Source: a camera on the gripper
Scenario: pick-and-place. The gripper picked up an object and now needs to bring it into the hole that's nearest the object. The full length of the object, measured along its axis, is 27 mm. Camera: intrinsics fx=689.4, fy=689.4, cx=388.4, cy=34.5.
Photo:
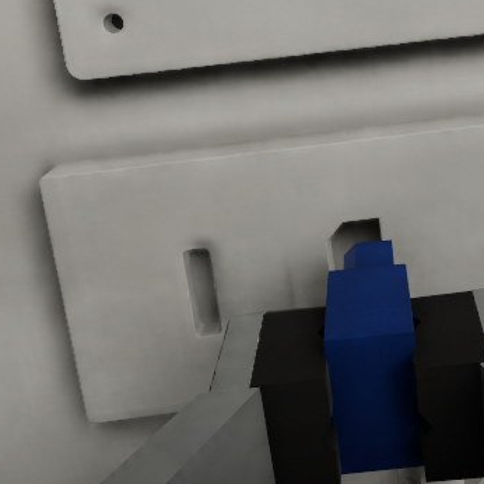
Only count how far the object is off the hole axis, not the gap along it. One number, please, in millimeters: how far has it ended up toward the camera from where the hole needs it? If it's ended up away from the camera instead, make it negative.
+2.1 mm
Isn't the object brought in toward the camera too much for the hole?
Yes
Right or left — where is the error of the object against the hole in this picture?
Right
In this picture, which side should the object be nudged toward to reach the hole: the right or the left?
It should be nudged toward the left.
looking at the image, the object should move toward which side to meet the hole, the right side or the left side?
the left side
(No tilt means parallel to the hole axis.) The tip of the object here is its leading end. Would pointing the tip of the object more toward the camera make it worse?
Yes
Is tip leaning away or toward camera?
toward
